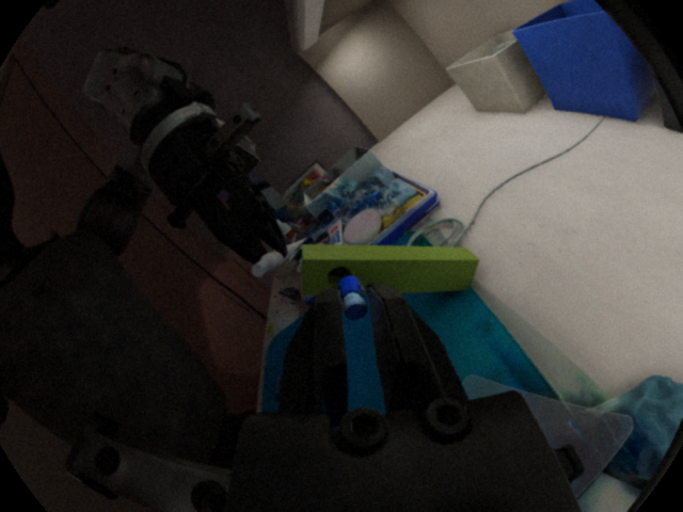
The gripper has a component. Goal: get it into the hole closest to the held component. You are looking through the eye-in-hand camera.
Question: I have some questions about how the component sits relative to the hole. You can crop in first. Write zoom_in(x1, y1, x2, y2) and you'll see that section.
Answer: zoom_in(290, 210, 410, 330)
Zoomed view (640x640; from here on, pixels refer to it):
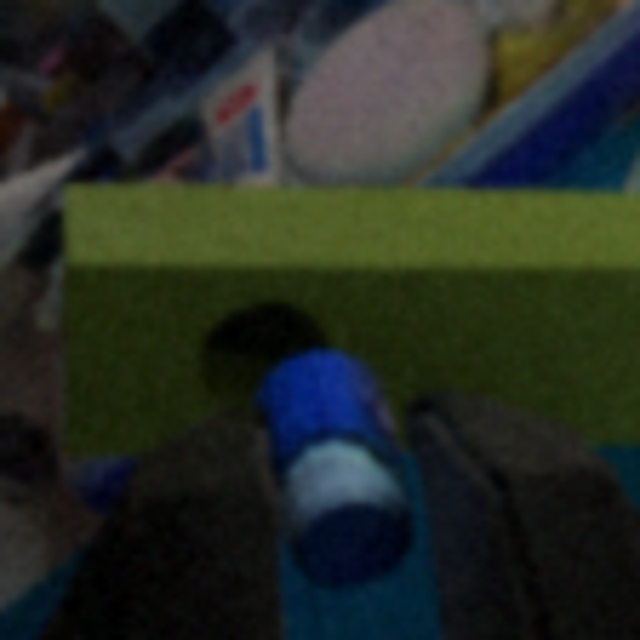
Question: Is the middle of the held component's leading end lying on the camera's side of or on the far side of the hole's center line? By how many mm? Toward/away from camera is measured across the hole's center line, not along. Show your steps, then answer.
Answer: Leading end at [318, 406], hole at [265, 360]
Gap along the axis ≈ 19.0 mm
Pushed straight in, it lands at [284, 295]
Its miss has a component of 57.4 px towards the camera
Scale that way ≈ 9.18 px/mm
Offset = 57.4 / 9.18 = 6.3 mm
So: 6.3 mm to the camera's side
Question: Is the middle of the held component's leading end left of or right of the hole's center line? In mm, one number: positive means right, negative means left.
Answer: 3.4
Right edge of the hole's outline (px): [329, 342]
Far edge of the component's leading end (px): [333, 461]
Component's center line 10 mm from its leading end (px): [335, 473]
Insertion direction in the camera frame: [-0.14, -0.44, 0.88]
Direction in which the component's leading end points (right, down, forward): [-0.10, -0.41, 0.91]
